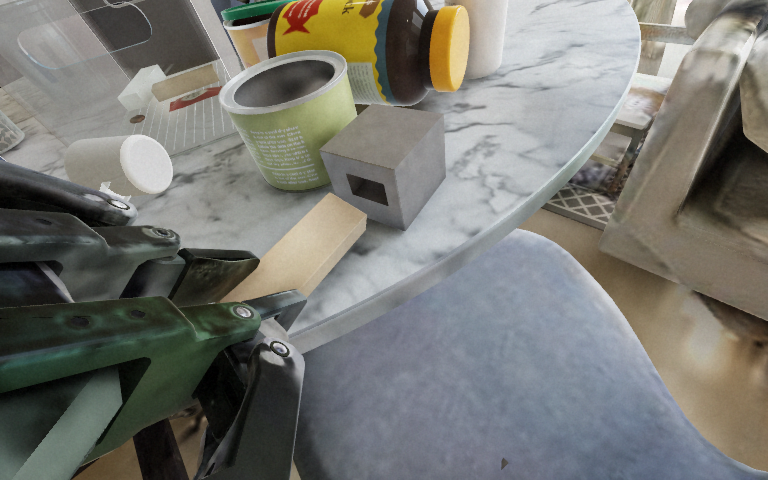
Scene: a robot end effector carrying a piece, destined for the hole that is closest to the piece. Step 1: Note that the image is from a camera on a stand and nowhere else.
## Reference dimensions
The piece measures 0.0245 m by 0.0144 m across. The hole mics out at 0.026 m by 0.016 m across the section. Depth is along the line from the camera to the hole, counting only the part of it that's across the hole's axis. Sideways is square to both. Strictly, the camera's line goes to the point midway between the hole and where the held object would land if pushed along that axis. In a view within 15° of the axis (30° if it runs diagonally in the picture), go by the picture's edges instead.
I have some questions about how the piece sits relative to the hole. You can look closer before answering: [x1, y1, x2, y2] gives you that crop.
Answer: [200, 130, 420, 350]
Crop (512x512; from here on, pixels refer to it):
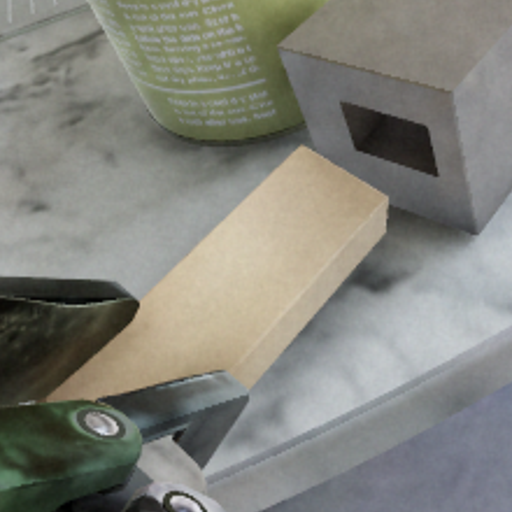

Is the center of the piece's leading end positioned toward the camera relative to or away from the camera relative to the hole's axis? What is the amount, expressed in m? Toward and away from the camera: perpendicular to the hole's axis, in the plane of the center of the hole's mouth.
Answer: Away, 0.002 m

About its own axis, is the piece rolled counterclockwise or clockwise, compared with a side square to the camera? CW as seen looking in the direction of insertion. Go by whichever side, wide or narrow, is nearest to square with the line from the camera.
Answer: Counterclockwise

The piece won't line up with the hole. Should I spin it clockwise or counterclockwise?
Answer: Spin it 18° counterclockwise.

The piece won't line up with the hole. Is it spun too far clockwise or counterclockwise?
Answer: It's spun 18° too far clockwise.

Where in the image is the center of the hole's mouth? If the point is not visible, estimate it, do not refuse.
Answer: (388, 138)

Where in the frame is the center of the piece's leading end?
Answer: (345, 188)

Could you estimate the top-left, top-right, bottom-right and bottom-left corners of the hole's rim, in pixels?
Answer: (338, 99), (427, 126), (439, 177), (355, 149)

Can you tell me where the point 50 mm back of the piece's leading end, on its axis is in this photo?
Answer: (192, 349)

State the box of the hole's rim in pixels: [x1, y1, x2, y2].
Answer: [338, 99, 439, 177]

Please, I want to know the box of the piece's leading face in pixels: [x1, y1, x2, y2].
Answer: [301, 142, 389, 231]

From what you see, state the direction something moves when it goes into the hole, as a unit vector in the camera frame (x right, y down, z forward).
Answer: [0.54, -0.70, 0.47]

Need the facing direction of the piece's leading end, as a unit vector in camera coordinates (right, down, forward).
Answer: [0.55, -0.68, 0.48]

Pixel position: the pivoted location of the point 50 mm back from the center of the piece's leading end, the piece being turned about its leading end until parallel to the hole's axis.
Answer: (194, 352)

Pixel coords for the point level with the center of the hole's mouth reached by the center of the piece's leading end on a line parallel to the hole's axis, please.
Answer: (386, 142)
